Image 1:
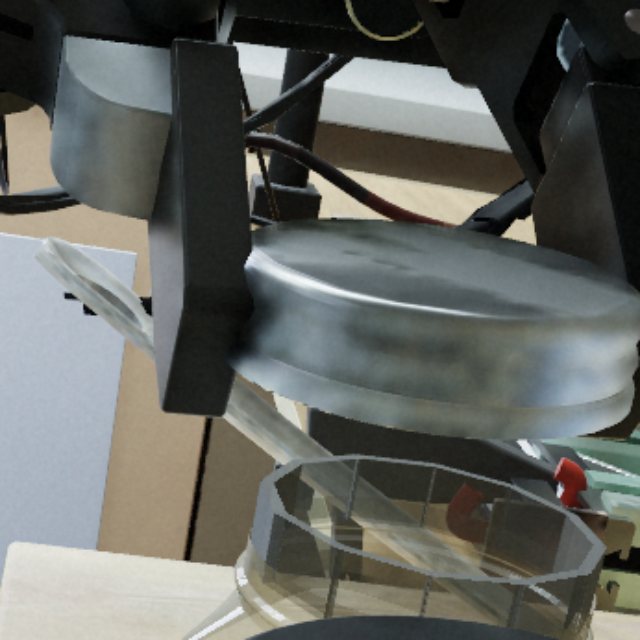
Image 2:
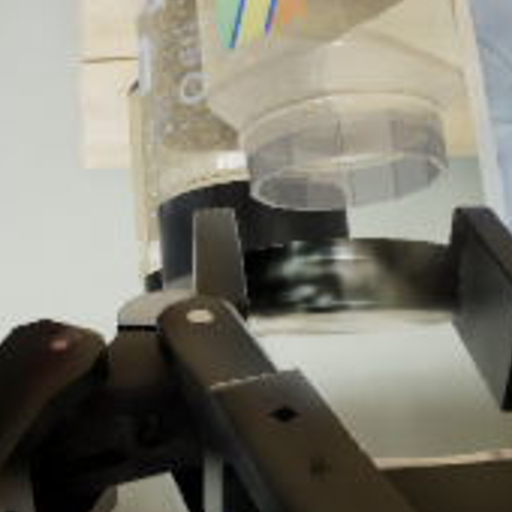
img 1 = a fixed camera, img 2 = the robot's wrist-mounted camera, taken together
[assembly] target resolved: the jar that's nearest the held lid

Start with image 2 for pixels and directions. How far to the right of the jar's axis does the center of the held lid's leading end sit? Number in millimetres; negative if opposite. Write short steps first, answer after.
Leading end at (341, 261), jar at (348, 183)
Gap along the axis ≈ 15.4 mm
Pushed straight on, it lands at (332, 181)
Its miss has a component of 15.8 px to the left
Scale that way ≈ 5.27 px/mm
Offset = 15.8 / 5.27 = 3.0 mm
=> -3.0
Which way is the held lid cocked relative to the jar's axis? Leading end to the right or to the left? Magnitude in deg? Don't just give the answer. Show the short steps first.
Leading end at (341, 261)
10 mm back along its center line: (344, 315)
If it were straight, that would be at (347, 315)
The difference has a component of 3.3 px to the left
At about 5.47 px/mm, that's 3.3 / 5.47 = 0.6 mm
Its rear end leans asin(0.6 / 10) = 3° that way, so its leading end points to the right
=> Right, 3 deg
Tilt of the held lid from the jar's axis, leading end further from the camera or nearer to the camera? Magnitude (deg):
Nearer, 1 deg
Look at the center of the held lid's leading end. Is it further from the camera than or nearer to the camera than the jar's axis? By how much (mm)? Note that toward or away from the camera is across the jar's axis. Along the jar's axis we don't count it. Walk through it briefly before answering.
Image 2: leading end at (341, 261), jar at (348, 183)
Image 1: leading end at (424, 369), jar at (432, 513)
Let g be the gap along the axis, d the offset away from image 2's camera, and s the offset to the right in image 2
s ≈ -3.0 mm
In image 2 it looks 14.1 mm out along the axis: 0.96 g + 0.27 d = 14.1
In image 1 it looks 14.9 mm out along the axis: 0.95 g - 0.27 d + 0.16 s = 14.9
Solving: g = 15.4 mm, d = -2.7 mm
=> Nearer, 2.7 mm
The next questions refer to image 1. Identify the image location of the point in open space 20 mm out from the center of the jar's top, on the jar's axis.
(469, 337)
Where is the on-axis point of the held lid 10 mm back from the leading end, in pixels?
(438, 278)
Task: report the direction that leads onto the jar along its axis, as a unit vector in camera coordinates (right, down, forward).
[-0.17, 0.93, 0.34]
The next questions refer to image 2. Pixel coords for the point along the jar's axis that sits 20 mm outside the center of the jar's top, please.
(360, 286)
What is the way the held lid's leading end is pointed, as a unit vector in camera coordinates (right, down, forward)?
[-0.02, -0.98, 0.20]
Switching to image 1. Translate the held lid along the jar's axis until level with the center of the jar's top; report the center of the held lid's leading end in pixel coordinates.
(396, 503)
